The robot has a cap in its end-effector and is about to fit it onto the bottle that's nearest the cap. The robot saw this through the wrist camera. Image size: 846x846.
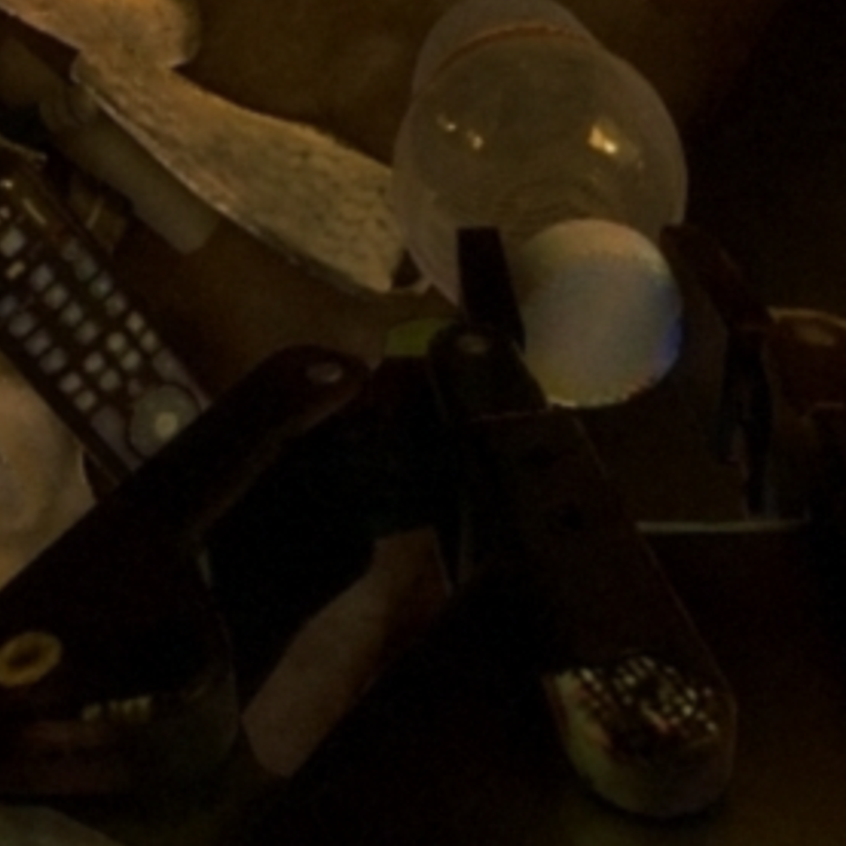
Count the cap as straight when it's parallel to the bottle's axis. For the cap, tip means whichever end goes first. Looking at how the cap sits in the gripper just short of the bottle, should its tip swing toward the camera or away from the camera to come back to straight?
Its tip should swing 9° away from the camera.
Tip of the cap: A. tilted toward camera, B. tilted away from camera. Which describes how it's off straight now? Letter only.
A
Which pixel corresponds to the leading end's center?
(582, 299)
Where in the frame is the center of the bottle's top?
(557, 256)
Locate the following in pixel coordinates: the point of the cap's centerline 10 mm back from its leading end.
(593, 332)
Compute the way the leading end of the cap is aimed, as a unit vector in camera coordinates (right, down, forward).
[0.00, -0.40, 0.92]
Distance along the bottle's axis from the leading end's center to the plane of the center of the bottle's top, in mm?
20.0 mm
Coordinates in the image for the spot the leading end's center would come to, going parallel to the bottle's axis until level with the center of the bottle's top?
(568, 256)
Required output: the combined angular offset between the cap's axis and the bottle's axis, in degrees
9
